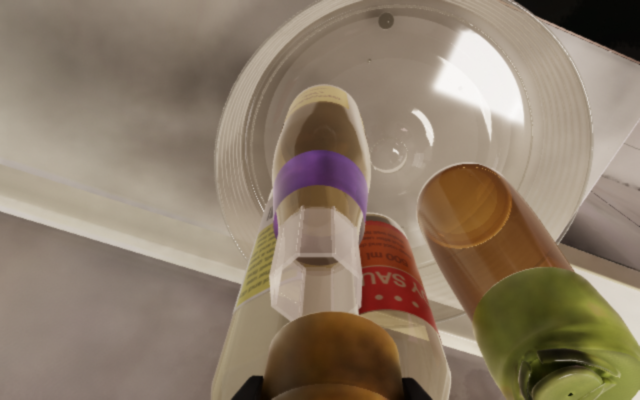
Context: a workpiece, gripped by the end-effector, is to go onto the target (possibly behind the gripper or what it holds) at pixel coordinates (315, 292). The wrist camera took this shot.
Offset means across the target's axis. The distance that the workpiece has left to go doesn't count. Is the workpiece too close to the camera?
No.
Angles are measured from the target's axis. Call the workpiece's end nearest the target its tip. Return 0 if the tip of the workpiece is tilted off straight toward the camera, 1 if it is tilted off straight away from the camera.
0
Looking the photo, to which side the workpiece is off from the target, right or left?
Right
